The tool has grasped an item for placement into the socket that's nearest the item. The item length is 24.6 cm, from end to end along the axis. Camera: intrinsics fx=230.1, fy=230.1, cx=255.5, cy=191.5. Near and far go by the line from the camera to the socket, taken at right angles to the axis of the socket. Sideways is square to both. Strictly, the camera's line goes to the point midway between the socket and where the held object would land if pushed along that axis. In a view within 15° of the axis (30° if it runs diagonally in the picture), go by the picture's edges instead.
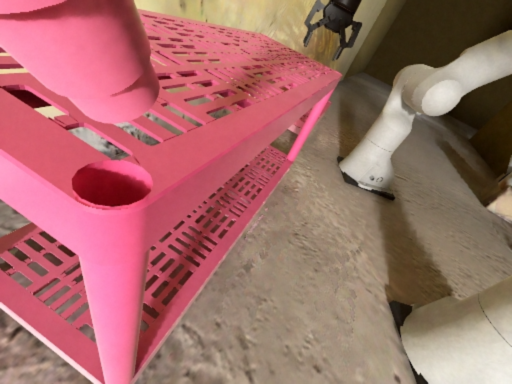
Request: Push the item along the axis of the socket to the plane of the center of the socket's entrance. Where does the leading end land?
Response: (119, 189)
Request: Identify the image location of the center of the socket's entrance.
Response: (115, 181)
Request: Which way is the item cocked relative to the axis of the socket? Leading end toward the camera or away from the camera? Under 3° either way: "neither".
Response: away
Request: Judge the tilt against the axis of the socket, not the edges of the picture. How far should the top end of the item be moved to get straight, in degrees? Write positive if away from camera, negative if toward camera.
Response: +25.4°
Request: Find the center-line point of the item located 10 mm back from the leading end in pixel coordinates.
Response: (91, 49)
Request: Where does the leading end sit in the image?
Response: (118, 89)
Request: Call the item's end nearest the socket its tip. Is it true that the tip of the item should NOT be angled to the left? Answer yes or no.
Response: no
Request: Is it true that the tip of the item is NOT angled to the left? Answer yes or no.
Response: yes
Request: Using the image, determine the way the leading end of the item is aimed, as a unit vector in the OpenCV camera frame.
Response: [-0.06, 0.31, 0.95]
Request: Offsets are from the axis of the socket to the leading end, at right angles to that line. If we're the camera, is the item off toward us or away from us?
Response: toward us
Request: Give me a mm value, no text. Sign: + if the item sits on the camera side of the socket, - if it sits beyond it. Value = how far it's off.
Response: 3.4
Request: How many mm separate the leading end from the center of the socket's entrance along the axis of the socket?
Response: 30.8 mm
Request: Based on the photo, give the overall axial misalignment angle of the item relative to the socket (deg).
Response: 35.3°
